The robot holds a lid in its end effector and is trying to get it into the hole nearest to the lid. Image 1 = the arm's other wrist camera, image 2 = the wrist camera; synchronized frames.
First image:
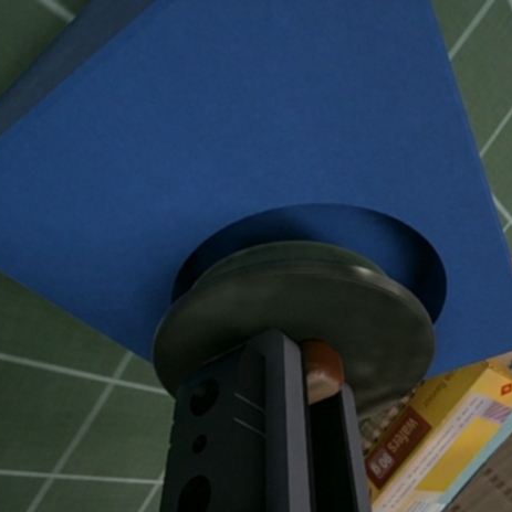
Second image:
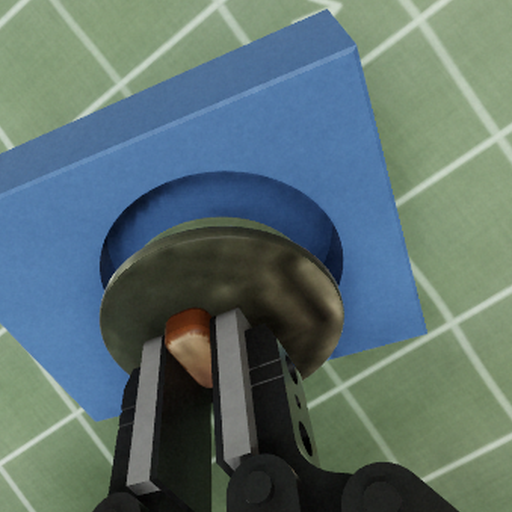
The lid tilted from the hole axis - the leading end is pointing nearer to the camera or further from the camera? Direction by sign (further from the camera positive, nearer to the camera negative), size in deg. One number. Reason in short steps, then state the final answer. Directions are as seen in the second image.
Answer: If it were straight, the lid would be seen about 43° from end-on
It's seen about 44° from end-on
Its back end leans 44 - 43 = 1° further from the camera, so its leading end points nearer to the camera
Answer: -1

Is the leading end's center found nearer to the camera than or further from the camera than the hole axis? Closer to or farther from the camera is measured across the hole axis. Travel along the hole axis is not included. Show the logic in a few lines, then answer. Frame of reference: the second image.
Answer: The second image: leading end at (219, 291), hole at (220, 276)
The first image: leading end at (291, 320), hole at (308, 314)
Let g be the gap along the axis, d the offset away from the second image's camera, and s the offset to the right in the second image
s ≈ -0.7 mm
In the second image it looks 4.0 mm out along the axis: 0.67 g + 0.75 d = 4.0
In the first image it looks -4.2 mm across the axis (right is positive): -0.99 d + 0.12 s = -4.2
Solving: g = 1.3 mm, d = 4.2 mm
Answer: Further
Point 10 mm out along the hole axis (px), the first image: (312, 349)
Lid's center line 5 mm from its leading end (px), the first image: (292, 337)
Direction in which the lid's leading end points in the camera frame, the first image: [-0.04, -0.77, 0.64]
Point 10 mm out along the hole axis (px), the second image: (222, 303)
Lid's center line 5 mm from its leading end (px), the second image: (219, 305)
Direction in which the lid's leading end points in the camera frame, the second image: [0.02, -0.61, 0.79]
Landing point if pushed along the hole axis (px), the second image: (218, 288)
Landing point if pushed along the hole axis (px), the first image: (291, 316)
